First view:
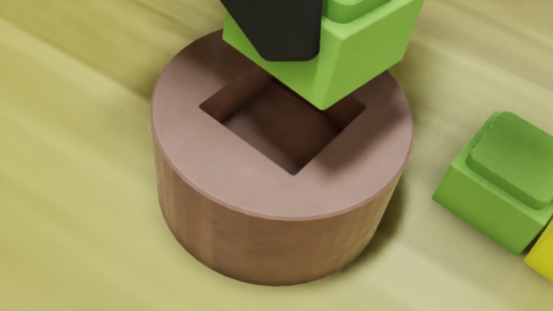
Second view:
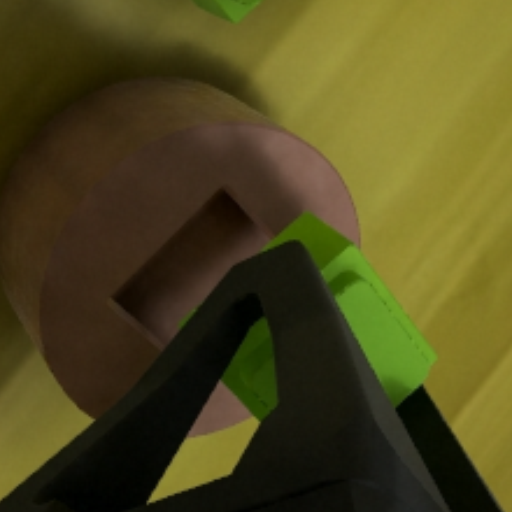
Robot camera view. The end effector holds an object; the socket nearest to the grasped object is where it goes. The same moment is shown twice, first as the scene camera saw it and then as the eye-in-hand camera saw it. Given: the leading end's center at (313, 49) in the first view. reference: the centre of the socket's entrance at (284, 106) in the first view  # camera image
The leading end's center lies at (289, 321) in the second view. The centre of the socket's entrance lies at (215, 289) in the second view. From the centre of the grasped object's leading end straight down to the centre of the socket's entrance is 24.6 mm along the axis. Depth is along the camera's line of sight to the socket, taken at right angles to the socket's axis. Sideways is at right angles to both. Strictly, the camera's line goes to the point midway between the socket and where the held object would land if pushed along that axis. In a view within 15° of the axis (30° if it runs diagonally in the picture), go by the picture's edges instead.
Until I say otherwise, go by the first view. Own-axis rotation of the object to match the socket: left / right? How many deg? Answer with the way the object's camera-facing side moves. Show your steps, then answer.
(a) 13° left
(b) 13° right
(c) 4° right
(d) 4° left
Across its leading end, its midline runs from (266, 17) to (365, 84)
Matched to the socket, that would run from (263, 18) to (367, 82)
So it's rolled about 4° left
Answer: c

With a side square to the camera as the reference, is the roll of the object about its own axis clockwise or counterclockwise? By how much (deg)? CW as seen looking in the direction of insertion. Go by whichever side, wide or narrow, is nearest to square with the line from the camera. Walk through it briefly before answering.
Across its leading end, its midline runs from (266, 17) to (365, 84)
Square to the camera, that would run from (249, 33) to (378, 65)
So it's rolled about 32° clockwise
Answer: 32° clockwise

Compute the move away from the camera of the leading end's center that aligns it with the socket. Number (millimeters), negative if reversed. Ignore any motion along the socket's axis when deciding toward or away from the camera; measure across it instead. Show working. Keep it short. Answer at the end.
The first view: leading end at (313, 49), socket at (284, 106)
The second view: leading end at (289, 321), socket at (215, 289)
Let g be the gap along the axis, d the offset away from the first view's camera, and s the offset to the right in the first view
s ≈ 4.8 mm
In the first view it looks 14.7 mm out along the axis: 0.68 g + 0.73 d - 0.02 s = 14.7
In the second view it looks 14.2 mm out along the axis: 0.59 g - 0.69 d - 0.43 s = 14.2
Solving: g = 24.5 mm, d = -2.6 mm
Answer: 2.6

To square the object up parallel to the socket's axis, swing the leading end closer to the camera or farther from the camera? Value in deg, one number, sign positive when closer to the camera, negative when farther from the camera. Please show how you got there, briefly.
If it were straight, the object would be seen about 49° from end-on
It's seen about 55° from end-on
Its back end leans 55 - 49 = 6° farther from the camera, so its leading end points closer to the camera
Answer: -6

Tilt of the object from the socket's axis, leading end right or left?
Left
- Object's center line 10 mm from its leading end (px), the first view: (322, 13)
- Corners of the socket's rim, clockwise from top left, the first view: (197, 106), (276, 47), (367, 106), (293, 176)
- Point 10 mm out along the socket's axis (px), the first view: (288, 80)
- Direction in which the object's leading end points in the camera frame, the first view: [-0.16, 0.68, 0.71]
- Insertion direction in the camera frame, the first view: [-0.10, 0.61, 0.79]
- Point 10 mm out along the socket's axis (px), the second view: (236, 310)
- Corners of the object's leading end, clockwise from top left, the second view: (175, 324), (307, 208), (390, 318), (272, 427)
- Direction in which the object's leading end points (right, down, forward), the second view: [-0.44, -0.30, 0.85]
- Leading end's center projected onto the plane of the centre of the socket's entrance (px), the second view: (233, 269)
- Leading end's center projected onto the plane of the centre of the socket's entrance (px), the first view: (300, 116)
